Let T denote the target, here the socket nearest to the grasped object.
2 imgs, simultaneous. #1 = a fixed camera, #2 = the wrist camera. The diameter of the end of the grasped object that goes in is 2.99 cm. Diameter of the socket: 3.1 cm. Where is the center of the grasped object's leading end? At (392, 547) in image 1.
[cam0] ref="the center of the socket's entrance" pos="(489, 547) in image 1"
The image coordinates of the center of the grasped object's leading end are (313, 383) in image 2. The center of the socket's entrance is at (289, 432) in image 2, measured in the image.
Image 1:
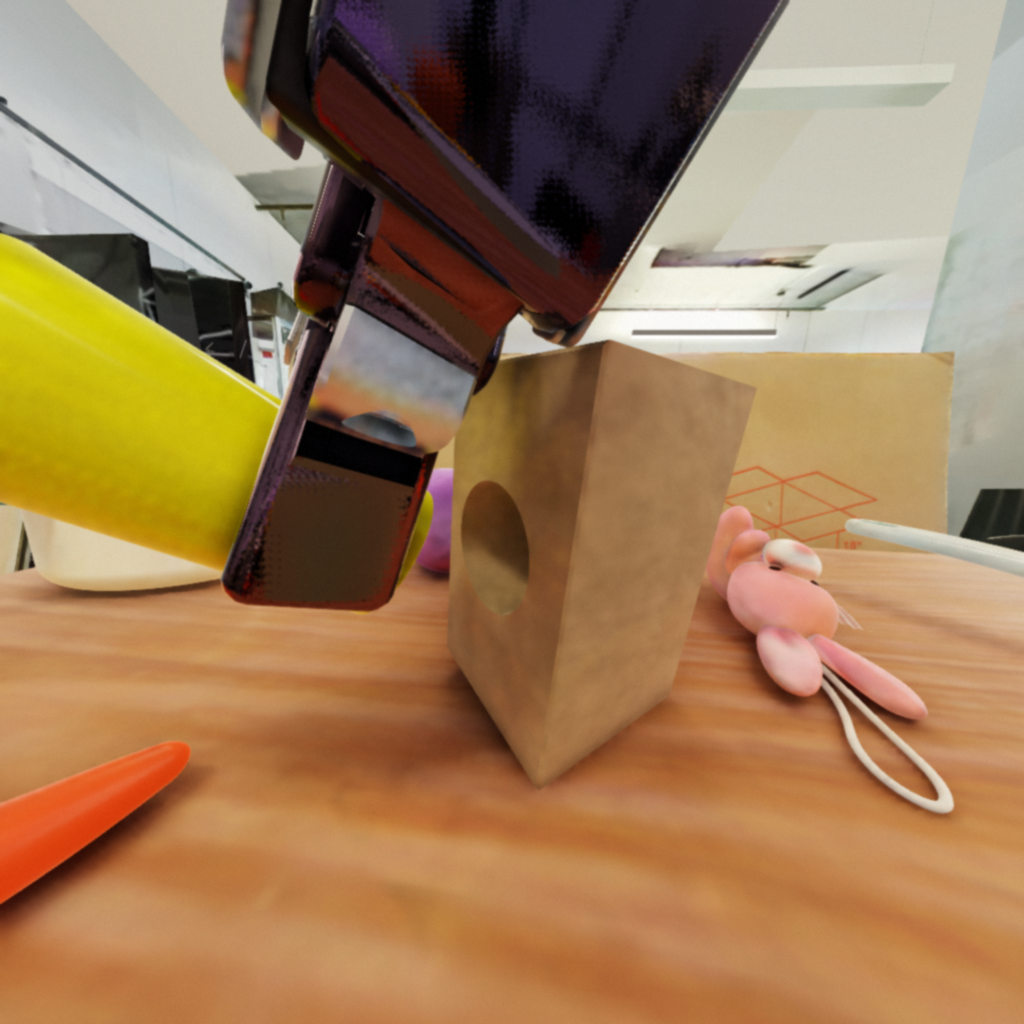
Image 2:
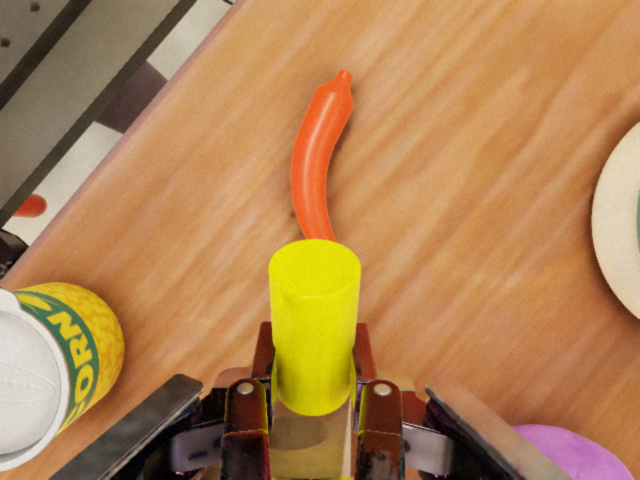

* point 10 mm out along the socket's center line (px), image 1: (449, 553)
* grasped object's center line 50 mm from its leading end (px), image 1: (62, 392)
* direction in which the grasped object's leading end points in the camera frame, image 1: [0.68, 0.48, 0.56]
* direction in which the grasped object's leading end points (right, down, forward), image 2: [-0.02, 0.81, 0.59]
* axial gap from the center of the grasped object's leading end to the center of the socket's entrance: 19 mm
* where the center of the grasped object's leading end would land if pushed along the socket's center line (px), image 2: (313, 432)
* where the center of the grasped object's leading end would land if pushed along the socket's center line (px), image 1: (471, 536)
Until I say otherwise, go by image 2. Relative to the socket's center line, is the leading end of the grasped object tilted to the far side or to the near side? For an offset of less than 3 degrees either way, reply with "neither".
far side
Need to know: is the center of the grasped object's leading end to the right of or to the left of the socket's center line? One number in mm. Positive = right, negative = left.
9
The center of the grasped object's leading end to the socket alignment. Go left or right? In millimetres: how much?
left, 9 mm
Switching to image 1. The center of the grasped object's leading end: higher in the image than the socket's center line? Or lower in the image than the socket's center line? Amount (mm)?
higher, 3 mm
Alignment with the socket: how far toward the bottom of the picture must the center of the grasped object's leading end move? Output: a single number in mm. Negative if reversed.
3
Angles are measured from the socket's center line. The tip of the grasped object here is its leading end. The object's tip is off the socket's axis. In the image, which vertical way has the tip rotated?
Down
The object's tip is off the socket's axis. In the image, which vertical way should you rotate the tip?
Up
